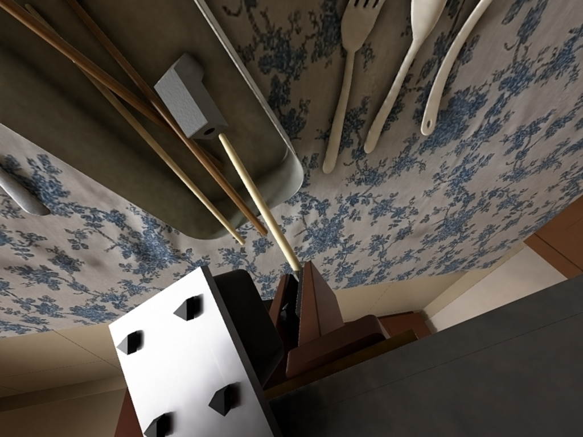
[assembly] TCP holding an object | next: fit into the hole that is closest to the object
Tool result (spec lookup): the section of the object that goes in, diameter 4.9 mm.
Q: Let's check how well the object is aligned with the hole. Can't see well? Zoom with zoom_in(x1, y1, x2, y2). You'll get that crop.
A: zoom_in(170, 90, 270, 190)
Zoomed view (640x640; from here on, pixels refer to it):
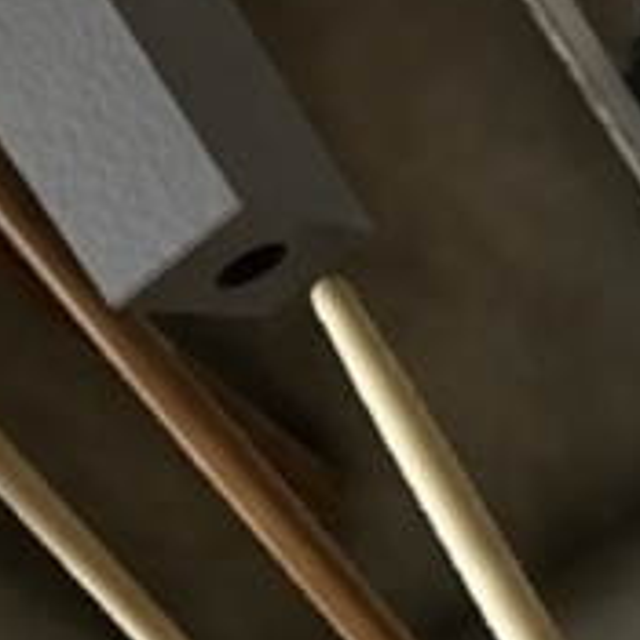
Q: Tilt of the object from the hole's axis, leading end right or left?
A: Right
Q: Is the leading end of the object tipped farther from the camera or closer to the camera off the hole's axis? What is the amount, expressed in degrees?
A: Farther, 17°
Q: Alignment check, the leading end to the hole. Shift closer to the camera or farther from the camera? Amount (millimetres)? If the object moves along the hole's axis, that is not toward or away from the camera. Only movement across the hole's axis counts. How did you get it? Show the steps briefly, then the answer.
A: Leading end at (326,286), hole at (251,266)
Gap along the axis ≈ 4.9 mm
Pushed straight in, it lands at (297,241)
Its miss has a component of 1.4 px farther from the camera
Scale that way ≈ 3.43 px/mm
Offset = 1.4 / 3.43 = 0.4 mm
Answer: Closer, 0.4 mm
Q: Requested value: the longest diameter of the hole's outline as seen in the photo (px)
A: 83 px
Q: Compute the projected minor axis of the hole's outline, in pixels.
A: 27 px
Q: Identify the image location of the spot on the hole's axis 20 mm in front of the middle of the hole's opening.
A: (368,448)
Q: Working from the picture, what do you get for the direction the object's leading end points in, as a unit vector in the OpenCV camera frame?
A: [-0.50, -0.86, 0.12]
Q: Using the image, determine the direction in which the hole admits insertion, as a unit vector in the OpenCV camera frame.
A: [-0.51, -0.84, -0.18]
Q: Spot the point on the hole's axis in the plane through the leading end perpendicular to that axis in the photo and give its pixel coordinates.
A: (280,311)
